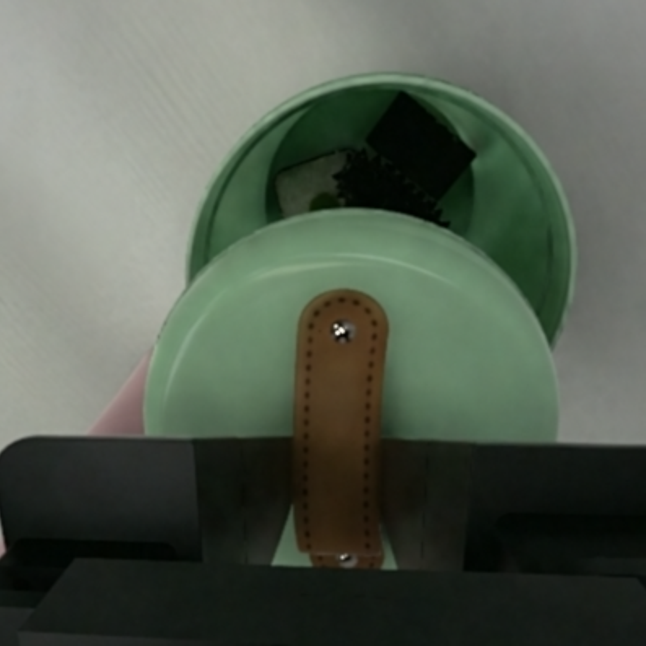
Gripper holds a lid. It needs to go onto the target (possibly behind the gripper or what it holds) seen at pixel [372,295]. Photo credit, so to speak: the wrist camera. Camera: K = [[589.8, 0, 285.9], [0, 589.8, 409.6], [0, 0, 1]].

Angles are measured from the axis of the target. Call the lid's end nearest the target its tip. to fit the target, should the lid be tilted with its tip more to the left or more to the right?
right

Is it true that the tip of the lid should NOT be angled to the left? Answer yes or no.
yes

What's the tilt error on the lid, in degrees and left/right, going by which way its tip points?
2° left

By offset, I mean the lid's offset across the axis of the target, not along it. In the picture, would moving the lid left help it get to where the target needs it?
No

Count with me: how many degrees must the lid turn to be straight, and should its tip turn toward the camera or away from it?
3 degrees, toward the camera.

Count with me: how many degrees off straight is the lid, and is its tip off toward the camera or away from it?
3 degrees, away from the camera.

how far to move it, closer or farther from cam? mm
closer, 32.5 mm

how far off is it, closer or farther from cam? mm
farther, 32.5 mm
